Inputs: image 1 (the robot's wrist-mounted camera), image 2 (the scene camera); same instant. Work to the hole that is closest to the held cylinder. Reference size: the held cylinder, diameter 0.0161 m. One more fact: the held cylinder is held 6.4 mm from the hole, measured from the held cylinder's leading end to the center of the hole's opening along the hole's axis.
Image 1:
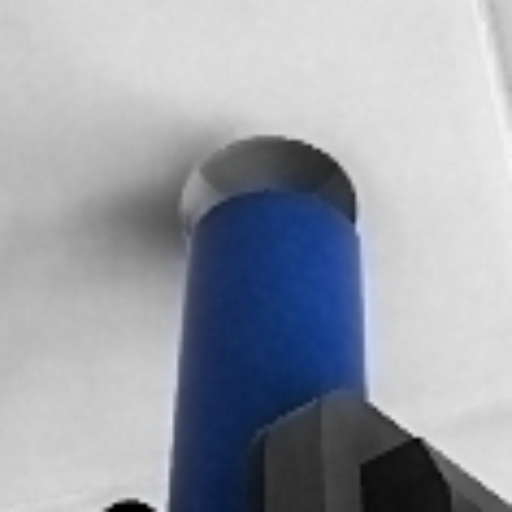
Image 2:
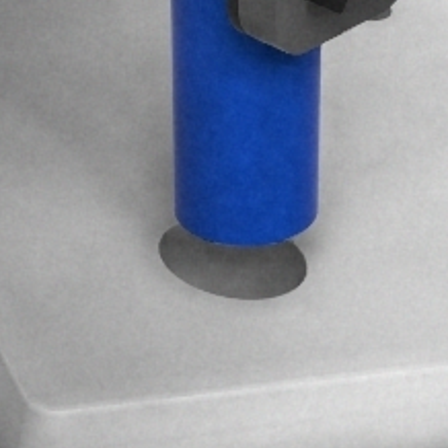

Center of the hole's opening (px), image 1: [268, 213]
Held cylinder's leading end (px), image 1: [274, 250]
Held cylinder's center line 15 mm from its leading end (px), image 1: [272, 378]
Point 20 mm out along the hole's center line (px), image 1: [270, 348]
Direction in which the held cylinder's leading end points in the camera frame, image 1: [0.01, -0.68, 0.73]
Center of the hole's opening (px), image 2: [233, 256]
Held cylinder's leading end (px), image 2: [246, 211]
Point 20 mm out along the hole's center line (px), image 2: [265, 104]
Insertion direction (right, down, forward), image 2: [-0.24, 0.85, 0.47]
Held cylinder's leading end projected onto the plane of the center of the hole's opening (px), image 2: [236, 258]
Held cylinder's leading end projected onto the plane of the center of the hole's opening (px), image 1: [273, 210]
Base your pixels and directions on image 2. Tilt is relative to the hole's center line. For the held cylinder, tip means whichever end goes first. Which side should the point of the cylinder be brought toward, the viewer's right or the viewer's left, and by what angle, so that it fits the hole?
The viewer's left, 10°
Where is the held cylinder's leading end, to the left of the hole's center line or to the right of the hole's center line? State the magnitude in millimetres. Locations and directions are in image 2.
Right, 0.4 mm
